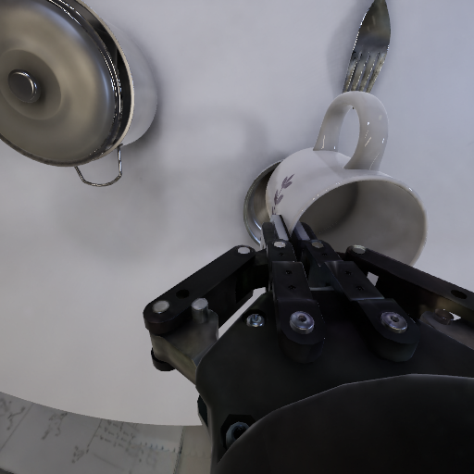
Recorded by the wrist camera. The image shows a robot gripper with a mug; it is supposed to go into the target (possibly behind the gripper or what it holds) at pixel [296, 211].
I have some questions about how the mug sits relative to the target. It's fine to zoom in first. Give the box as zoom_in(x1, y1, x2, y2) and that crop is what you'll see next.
zoom_in(160, 60, 430, 330)
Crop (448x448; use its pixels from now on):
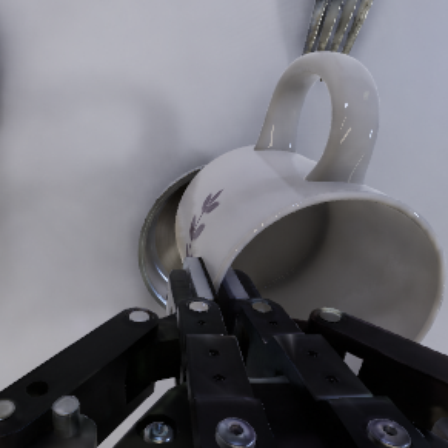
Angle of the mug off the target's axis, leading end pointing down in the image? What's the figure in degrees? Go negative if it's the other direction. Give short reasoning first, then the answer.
Leading end at [250, 223]
50 mm back along its center line: [280, 258]
If it were straight, that would be at [280, 259]
The difference has a component of 1.0 px up in the image
At about 2.14 px/mm, that's 1.0 / 2.14 = 0.5 mm
Its tail end leans asin(0.5 / 50) = 1° that way, so its leading end points down in the image
=> 1
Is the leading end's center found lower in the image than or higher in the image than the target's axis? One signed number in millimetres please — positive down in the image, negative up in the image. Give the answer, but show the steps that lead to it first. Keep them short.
Leading end at [250, 223], target at [225, 251]
Gap along the axis ≈ 0.5 mm
Pushed straight in, it lands at [250, 223]
Its miss has a component of 28.3 px up in the image
Scale that way ≈ 1.73 px/mm
Offset = 28.3 / 1.73 = 16.4 mm
=> -16.4
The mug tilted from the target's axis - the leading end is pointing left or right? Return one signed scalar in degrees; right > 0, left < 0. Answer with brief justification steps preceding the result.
Leading end at [250, 223]
50 mm back along its center line: [280, 258]
If it were straight, that would be at [280, 259]
The difference has a component of 0.0 px left
At about 2.27 px/mm, that's 0.0 / 2.27 = 0.0 mm
Its tail end leans asin(0.0 / 50) = 0° that way
=> 0
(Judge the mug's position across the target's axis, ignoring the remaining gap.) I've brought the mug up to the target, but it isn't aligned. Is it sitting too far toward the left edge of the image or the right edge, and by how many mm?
The right edge, 11.6 mm
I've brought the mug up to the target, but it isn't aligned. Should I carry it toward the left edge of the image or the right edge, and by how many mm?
The left edge, 11.6 mm
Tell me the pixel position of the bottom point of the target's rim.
[217, 323]
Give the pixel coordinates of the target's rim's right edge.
[308, 251]
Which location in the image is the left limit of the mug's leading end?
[175, 224]
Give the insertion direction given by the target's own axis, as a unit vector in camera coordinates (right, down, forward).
[-0.01, -0.46, 0.89]
